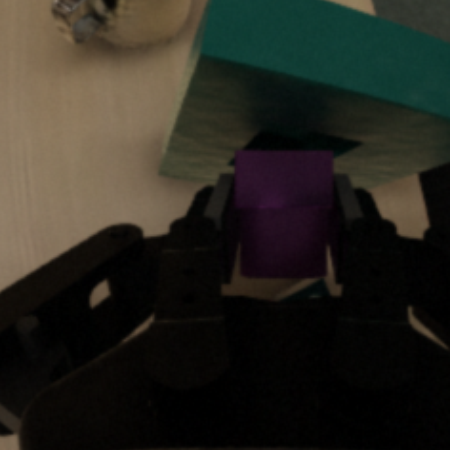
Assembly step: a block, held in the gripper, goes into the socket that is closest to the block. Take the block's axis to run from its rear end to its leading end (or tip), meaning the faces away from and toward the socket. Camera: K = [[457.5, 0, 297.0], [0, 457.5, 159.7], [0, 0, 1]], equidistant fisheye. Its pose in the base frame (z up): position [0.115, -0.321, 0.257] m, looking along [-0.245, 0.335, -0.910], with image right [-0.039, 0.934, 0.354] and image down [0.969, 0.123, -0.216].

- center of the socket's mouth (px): (285, 155)
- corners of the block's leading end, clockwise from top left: (234, 150), (333, 150), (318, 177), (250, 177)
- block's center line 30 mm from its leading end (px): (283, 246)
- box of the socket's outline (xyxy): [225, 122, 364, 177]
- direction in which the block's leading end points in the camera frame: [0.00, -0.99, 0.17]
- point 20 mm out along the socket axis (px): (280, 204)
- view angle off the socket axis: 74 degrees
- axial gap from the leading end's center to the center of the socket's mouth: 7.7 mm
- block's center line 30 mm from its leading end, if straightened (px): (276, 246)
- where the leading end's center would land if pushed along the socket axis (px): (286, 146)
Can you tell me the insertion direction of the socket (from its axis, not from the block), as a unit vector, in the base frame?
[-1.00, 0.06, 0.00]
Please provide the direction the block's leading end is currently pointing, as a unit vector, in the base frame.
[-1.00, -0.06, 0.06]
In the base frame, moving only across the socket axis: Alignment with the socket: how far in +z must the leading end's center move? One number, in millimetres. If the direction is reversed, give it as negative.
-11.6
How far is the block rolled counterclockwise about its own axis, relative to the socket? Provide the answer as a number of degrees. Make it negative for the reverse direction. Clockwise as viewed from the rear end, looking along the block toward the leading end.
19
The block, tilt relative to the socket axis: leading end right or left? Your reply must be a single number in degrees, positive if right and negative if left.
-6
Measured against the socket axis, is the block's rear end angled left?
no
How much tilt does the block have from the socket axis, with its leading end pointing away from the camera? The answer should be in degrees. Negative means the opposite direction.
-5
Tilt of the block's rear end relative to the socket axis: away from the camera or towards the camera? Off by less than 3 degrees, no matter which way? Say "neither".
away
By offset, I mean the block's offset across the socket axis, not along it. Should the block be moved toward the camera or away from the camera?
away from the camera
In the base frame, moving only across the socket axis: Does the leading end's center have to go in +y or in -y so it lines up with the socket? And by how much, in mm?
+y, 4.0 mm
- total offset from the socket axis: 12.3 mm
